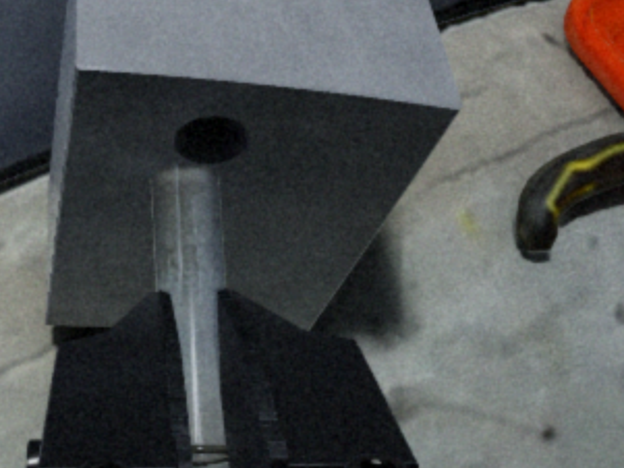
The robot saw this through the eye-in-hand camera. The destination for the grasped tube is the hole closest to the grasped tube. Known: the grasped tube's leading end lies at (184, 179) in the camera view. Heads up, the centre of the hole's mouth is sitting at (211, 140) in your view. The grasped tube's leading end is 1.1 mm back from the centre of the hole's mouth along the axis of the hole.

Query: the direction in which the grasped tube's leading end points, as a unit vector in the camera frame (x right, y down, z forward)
[-0.03, -0.96, 0.28]
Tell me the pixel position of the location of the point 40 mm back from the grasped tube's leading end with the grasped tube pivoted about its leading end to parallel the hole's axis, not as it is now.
(200, 420)
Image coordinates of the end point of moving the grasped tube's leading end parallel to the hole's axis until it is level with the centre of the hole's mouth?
(184, 174)
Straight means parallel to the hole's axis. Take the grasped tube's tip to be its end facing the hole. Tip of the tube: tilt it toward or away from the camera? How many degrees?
Away, 7°
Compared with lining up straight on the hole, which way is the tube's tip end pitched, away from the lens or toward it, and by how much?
Toward the lens, 7°
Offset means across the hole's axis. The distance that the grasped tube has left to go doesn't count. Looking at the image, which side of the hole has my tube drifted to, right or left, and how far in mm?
Left, 4.5 mm
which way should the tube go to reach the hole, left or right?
right
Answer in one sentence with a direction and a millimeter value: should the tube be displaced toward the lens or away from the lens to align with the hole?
It should be displaced 8.0 mm toward the lens.
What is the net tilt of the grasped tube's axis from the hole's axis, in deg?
7 degrees
